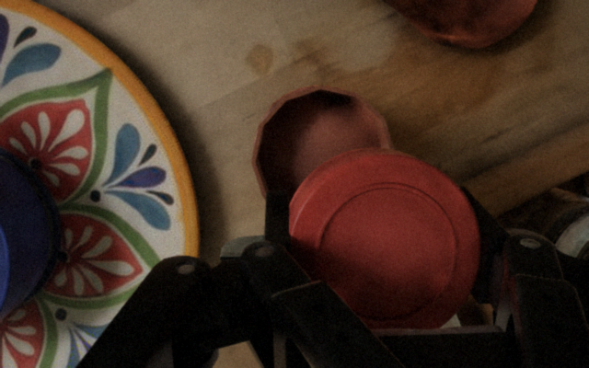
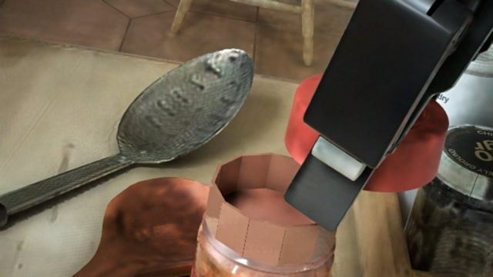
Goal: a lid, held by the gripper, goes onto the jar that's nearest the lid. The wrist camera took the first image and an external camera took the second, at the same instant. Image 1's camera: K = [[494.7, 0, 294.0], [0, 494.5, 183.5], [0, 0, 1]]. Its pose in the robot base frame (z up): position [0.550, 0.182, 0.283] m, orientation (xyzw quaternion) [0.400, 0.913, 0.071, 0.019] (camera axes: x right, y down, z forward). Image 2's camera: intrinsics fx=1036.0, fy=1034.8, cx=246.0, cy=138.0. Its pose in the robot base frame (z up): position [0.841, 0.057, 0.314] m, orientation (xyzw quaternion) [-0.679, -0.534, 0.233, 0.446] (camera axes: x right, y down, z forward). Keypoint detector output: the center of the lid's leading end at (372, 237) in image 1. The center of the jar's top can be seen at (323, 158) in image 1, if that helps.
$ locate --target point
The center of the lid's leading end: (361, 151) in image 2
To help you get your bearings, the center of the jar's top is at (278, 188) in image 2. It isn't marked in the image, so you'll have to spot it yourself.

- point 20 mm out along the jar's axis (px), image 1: (328, 164)
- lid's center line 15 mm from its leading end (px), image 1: (382, 249)
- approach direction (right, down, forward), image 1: [-0.02, -0.14, 0.99]
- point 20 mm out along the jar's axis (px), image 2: (288, 141)
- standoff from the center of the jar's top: 1.94 cm
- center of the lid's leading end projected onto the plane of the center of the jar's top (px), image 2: (349, 195)
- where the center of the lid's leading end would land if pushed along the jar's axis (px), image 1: (362, 223)
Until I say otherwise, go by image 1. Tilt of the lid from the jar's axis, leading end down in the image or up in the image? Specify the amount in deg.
1 degree down
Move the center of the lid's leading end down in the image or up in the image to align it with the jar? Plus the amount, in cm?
2.30 cm up
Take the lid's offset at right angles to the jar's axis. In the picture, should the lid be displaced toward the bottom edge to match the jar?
No
